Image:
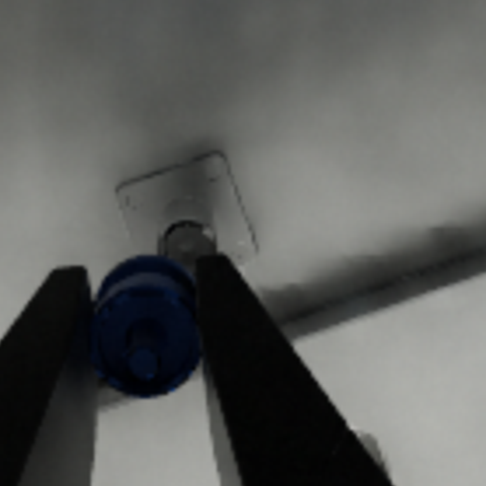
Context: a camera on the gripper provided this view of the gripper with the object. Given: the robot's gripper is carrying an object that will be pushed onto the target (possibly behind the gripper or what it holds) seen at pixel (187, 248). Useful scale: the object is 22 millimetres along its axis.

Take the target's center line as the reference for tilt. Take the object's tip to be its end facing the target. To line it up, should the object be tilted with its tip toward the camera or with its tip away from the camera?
Tilt it 2° with its tip toward the camera.
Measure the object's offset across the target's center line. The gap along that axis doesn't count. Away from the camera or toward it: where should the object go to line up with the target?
Toward it
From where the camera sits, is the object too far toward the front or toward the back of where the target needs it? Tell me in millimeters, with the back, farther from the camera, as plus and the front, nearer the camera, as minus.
+8.1 mm
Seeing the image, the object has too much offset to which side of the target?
The left
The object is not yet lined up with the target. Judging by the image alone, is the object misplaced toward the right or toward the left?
Toward the left
